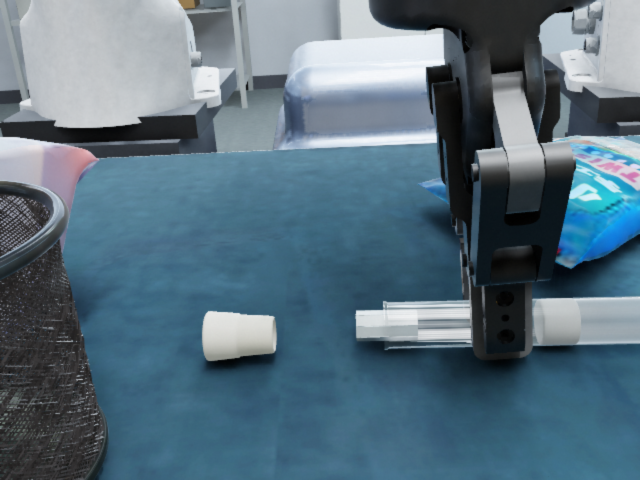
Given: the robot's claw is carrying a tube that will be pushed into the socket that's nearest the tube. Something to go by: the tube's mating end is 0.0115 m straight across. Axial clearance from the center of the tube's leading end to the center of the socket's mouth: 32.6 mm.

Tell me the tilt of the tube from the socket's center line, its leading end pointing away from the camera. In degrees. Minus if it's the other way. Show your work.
If it were straight, the tube would be seen about 90° from end-on
It's seen about 88° from end-on
Its back end leans 90 - 88 = 2° nearer to the camera, so its leading end points further from the camera
Final answer: 2
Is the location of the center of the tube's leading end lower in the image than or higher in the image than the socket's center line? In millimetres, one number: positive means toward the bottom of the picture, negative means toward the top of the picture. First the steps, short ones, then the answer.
Leading end at (356, 326), socket at (274, 334)
Gap along the axis ≈ 32.6 mm
Pushed straight in, it lands at (276, 328)
Its miss has a component of 6.4 px toward the top of the picture
Scale that way ≈ 2.5 px/mm
Offset = 6.4 / 2.5 = 2.6 mm
Final answer: -2.6
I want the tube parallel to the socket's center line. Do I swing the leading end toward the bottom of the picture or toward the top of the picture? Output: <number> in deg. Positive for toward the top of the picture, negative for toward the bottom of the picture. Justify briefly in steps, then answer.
Leading end at (356, 326)
50 mm back along its center line: (481, 323)
If it were straight, that would be at (480, 322)
The difference has a component of 0.5 px toward the bottom of the picture
At about 2.52 px/mm, that's 0.5 / 2.52 = 0.2 mm
Its back end leans asin(0.2 / 50) = 0° that way
Final answer: 0
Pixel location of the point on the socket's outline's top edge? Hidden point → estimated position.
(274, 318)
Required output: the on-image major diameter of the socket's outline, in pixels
33 px
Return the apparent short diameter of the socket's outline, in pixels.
4 px
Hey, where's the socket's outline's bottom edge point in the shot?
(274, 351)
